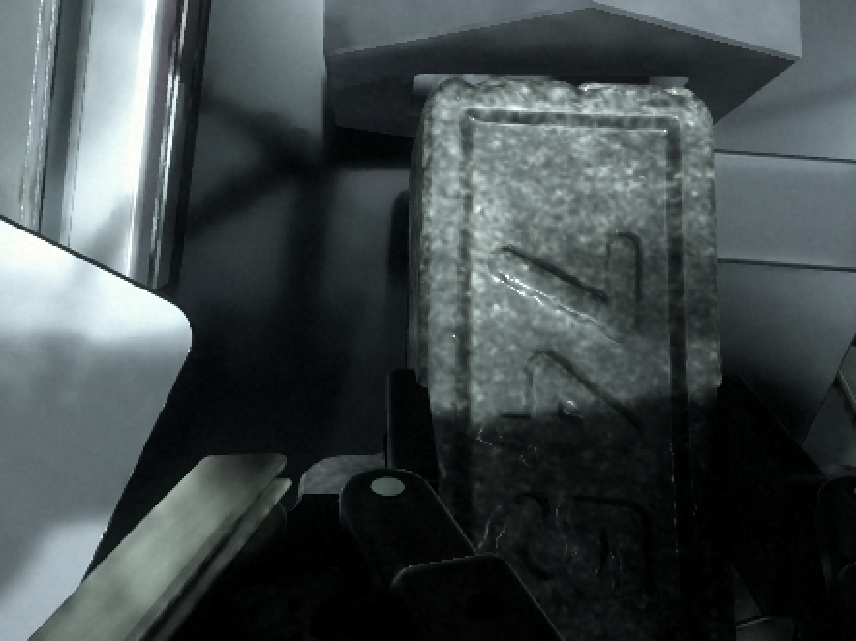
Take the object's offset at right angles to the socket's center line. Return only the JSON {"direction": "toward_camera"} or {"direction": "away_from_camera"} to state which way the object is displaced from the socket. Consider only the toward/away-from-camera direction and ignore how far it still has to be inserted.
{"direction": "toward_camera"}
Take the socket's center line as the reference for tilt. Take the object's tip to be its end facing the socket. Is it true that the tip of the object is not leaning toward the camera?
Yes
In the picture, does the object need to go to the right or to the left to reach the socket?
It needs to go to the left.
